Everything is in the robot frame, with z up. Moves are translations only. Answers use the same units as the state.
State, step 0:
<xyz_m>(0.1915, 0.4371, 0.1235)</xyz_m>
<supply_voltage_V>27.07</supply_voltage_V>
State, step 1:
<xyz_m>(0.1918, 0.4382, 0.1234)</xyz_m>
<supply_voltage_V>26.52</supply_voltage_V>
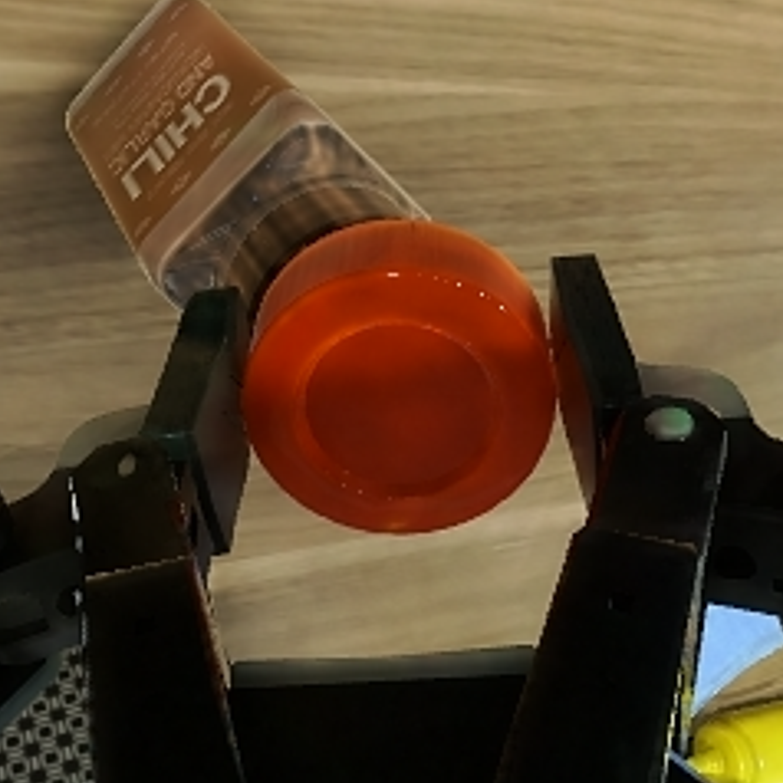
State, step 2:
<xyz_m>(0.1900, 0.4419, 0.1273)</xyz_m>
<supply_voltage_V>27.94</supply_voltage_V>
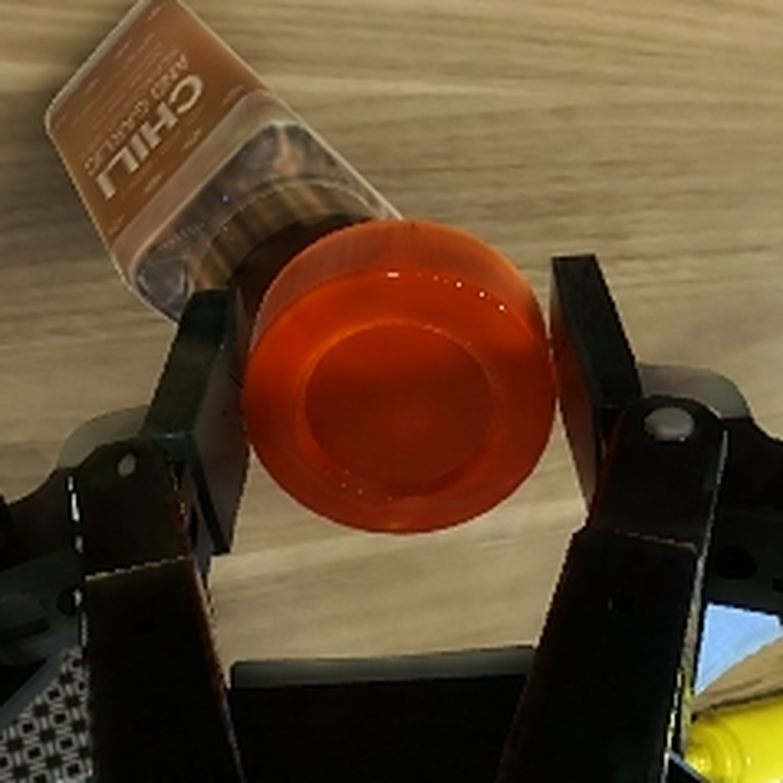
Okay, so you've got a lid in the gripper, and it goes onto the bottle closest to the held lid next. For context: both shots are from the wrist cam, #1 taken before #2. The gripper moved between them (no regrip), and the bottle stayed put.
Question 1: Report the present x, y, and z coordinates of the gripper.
(0.1900, 0.4419, 0.1273)
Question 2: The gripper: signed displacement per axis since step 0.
(-0.0015, 0.0048, 0.0038)
